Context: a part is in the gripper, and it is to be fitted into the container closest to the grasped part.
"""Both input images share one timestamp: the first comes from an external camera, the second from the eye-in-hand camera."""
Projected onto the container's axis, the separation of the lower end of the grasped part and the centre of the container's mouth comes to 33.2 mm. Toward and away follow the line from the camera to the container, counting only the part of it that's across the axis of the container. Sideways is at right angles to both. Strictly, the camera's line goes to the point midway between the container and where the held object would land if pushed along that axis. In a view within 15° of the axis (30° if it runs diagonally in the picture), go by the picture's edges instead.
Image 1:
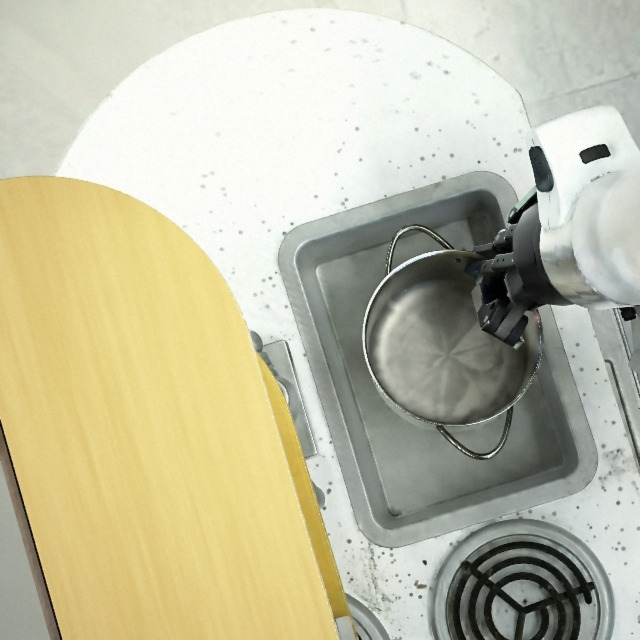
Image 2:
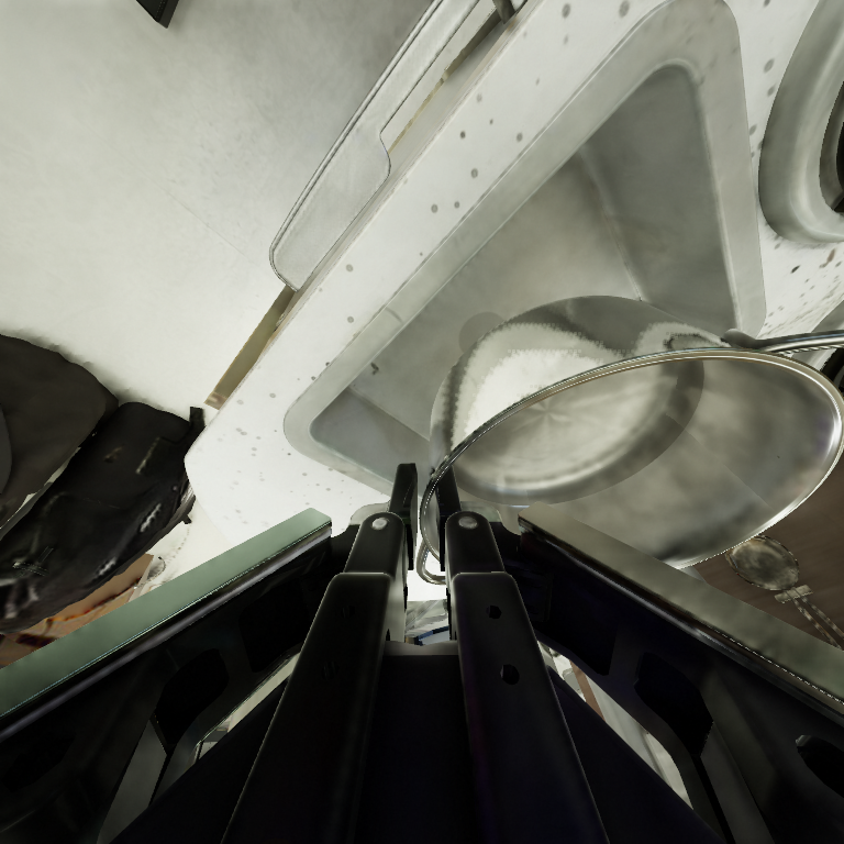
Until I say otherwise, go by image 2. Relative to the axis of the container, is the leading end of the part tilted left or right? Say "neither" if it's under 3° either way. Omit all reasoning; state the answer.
right
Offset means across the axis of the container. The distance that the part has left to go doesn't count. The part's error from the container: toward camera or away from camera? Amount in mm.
Toward camera, 8.3 mm.
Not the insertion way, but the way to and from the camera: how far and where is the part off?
8.3 mm too close to the camera
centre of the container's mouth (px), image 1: (436, 357)
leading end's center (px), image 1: (447, 355)
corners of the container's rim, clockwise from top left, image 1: (290, 246), (492, 183), (583, 470), (379, 533)
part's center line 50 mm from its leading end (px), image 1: (451, 340)
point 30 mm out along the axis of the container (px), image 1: (435, 354)
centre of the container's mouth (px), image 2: (522, 387)
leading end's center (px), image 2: (546, 410)
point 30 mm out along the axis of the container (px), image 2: (544, 418)
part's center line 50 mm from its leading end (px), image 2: (588, 491)
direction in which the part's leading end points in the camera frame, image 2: [-0.01, -0.65, 0.76]
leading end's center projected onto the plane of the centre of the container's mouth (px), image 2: (520, 376)
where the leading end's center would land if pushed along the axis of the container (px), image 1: (448, 359)
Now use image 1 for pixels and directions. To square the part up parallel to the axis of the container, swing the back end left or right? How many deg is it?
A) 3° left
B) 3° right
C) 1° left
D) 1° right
A
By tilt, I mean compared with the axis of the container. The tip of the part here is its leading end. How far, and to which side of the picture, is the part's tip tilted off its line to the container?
3° to the left
